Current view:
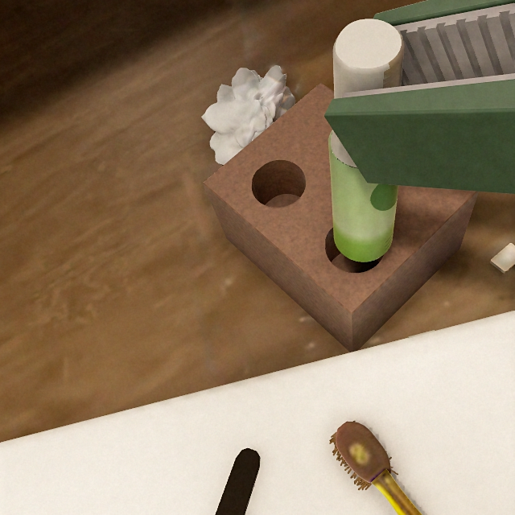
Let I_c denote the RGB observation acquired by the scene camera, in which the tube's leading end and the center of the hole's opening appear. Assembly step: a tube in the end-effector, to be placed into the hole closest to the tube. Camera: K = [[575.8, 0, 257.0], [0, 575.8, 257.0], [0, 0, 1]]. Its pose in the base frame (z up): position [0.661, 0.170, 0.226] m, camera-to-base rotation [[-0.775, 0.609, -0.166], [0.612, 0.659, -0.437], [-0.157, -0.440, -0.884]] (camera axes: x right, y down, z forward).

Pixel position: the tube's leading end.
[362, 237]
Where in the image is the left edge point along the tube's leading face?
[333, 237]
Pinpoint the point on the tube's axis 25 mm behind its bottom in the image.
[364, 198]
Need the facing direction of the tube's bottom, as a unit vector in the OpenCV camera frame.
[0.15, 0.43, 0.89]
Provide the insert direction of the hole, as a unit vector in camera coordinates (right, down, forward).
[0.16, 0.44, 0.88]
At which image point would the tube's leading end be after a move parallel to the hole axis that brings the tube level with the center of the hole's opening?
[362, 247]
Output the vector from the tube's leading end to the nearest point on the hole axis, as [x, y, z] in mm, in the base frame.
[1.3, -2.5, 0.0]
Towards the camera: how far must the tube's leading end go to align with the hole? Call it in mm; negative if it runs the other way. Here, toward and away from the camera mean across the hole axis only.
-1
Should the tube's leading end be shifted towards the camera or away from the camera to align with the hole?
Away
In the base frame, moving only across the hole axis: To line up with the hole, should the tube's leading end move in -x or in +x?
+x
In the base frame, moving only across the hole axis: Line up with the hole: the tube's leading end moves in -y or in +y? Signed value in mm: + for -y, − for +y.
3
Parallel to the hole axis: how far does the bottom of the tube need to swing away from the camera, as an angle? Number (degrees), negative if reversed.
-1
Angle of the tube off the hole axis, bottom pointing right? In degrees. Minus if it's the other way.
-1
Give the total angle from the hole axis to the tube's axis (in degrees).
1
